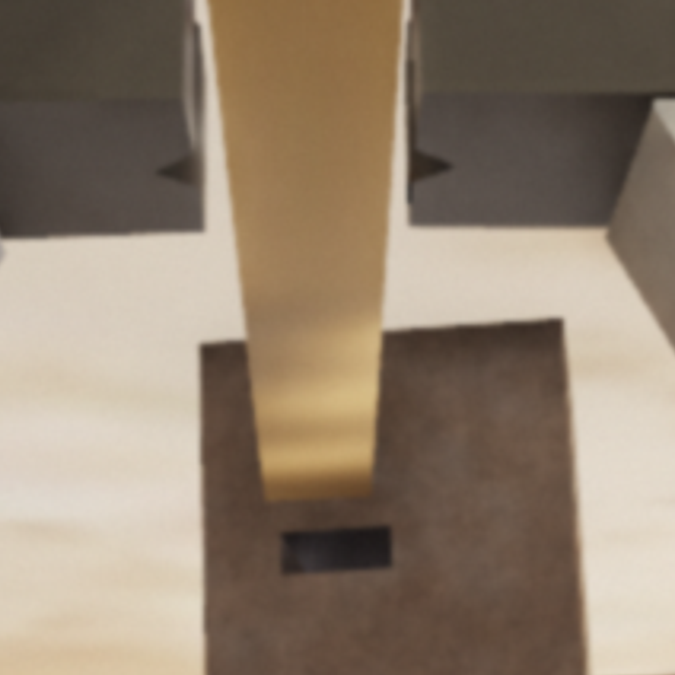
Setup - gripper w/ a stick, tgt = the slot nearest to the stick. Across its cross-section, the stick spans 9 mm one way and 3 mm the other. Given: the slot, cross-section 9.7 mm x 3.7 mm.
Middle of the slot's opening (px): (336, 550)
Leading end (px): (317, 481)
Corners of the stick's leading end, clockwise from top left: (264, 466), (369, 461), (370, 496), (265, 500)
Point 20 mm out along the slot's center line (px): (309, 503)
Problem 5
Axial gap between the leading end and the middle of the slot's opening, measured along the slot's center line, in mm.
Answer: Hard to tell from nearly end-on: roughly 0 to 23 mm. A side view would help.
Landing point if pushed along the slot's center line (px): (328, 501)
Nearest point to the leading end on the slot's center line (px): (325, 531)
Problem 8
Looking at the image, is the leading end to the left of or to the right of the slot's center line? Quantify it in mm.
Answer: Left, 1 mm
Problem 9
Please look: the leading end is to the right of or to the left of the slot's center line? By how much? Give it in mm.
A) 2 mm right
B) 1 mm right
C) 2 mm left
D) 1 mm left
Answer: D
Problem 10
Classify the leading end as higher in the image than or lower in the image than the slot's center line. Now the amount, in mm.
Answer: Higher, 4 mm
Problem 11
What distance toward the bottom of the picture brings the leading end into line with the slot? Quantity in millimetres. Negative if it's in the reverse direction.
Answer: 4
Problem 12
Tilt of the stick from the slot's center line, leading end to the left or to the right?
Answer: Left
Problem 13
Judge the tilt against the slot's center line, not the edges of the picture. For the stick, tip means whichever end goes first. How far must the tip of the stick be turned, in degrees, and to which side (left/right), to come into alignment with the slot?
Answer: 6 degrees, right
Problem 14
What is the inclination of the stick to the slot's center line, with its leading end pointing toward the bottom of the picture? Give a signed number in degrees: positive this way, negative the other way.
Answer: -1
